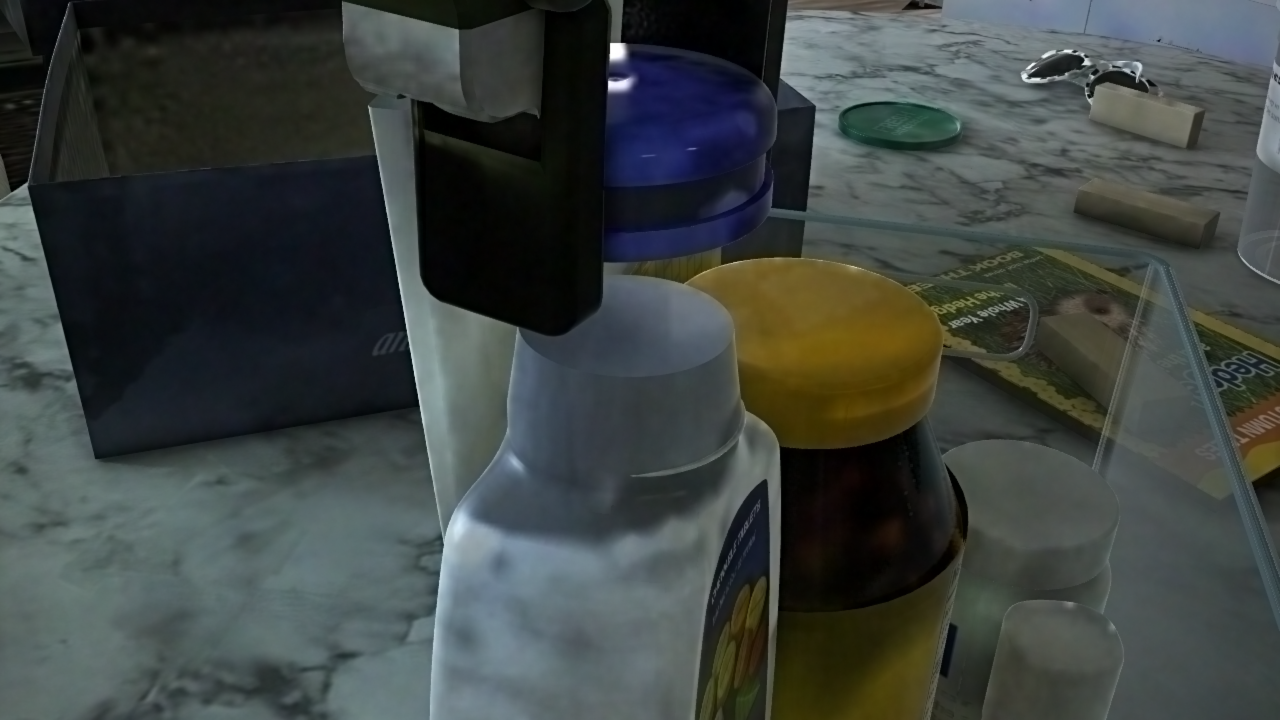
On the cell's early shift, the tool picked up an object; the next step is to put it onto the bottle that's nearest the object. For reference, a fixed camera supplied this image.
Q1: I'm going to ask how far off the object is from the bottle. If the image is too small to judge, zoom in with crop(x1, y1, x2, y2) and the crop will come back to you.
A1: crop(280, 0, 910, 630)
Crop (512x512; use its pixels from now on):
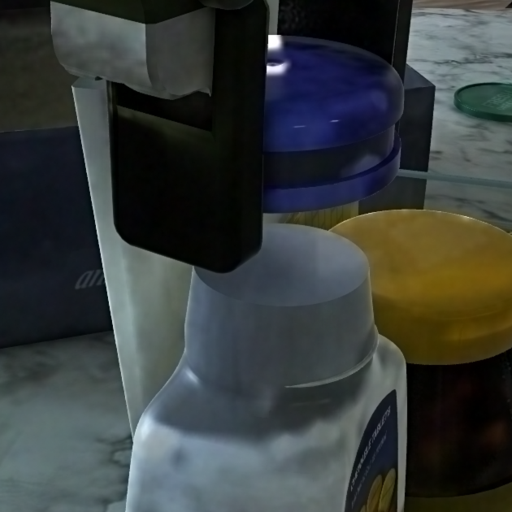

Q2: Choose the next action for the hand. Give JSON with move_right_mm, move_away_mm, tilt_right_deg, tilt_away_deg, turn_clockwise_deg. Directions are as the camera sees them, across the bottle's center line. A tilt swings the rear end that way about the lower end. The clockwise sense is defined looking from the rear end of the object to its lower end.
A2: {"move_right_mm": 1.8, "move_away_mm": 5.2, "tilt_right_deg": 1, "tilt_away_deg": -1, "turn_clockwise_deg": 0}
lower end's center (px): (271, 160)
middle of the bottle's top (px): (281, 260)
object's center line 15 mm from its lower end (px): (272, 66)
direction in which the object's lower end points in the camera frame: [-0.01, 0.87, 0.49]
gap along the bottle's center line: 20.7 mm
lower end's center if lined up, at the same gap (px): (283, 148)
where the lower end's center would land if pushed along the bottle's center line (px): (270, 275)
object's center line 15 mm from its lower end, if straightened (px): (273, 67)
